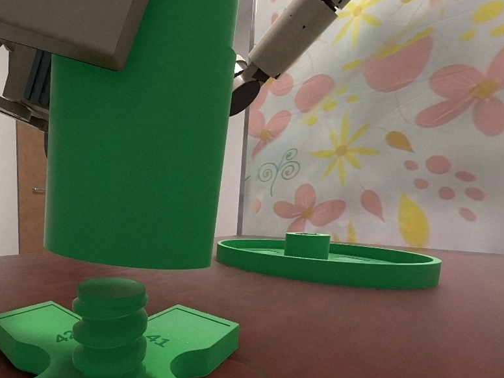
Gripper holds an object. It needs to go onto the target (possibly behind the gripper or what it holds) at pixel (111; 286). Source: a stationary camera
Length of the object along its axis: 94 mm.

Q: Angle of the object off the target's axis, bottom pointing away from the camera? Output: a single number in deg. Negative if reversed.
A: 1
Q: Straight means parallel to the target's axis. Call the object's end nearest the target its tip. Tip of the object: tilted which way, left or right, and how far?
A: 3° to the left
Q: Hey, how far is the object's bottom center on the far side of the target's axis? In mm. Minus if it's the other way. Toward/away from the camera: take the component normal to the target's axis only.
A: -14.0
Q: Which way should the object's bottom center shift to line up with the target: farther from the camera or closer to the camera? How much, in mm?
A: 14.0 mm farther
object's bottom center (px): (130, 248)
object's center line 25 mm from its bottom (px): (139, 144)
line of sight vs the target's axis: 73°
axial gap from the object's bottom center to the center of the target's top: 14.1 mm
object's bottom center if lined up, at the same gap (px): (112, 241)
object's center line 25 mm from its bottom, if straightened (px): (132, 145)
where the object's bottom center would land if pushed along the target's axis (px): (129, 302)
